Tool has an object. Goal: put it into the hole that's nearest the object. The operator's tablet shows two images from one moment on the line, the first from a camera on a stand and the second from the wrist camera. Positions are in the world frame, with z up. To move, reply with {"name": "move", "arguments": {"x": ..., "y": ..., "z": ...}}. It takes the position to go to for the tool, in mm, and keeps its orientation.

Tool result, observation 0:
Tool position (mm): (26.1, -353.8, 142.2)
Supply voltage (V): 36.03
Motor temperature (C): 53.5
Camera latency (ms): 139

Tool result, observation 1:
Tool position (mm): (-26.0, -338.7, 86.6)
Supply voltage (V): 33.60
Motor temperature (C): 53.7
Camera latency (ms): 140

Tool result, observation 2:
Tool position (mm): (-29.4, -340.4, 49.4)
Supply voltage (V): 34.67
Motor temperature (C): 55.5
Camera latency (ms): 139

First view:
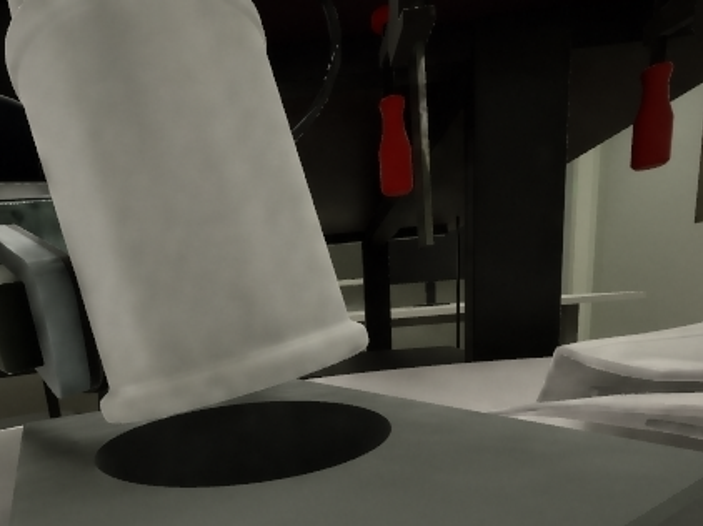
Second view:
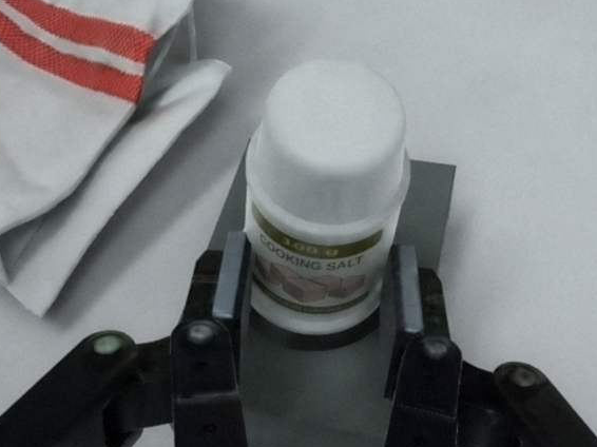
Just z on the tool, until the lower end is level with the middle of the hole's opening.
{"name": "move", "arguments": {"x": -29.4, "y": -340.4, "z": 40.8}}
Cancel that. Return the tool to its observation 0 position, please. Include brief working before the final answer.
Now at (-29.4, -340.4, 49.4)
Move by (55.5, -13.4, 92.8)
x: -29.4 + 55.5 = 26.1
y: -340.4 - 13.4 = -353.8
z: 49.4 + 92.8 = 142.2
Final answer: {"name": "move", "arguments": {"x": 26.1, "y": -353.8, "z": 142.2}}
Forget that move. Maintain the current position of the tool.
{"name": "move", "arguments": {"x": -29.4, "y": -340.4, "z": 49.4}}
